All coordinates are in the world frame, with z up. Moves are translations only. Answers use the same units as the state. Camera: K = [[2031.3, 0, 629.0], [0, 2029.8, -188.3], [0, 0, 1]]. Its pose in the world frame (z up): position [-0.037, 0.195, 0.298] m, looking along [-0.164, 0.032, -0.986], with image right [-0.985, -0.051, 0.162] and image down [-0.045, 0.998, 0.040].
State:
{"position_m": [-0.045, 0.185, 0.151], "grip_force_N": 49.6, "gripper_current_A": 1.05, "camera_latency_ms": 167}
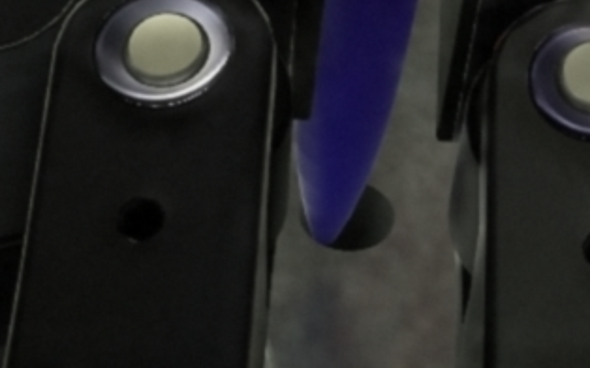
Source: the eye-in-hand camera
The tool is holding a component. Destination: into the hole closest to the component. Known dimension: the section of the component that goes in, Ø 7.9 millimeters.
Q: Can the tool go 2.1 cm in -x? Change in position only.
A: [-0.021, 0.000, 0.000]
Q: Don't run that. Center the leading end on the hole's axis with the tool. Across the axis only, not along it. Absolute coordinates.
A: [-0.048, 0.182, 0.146]
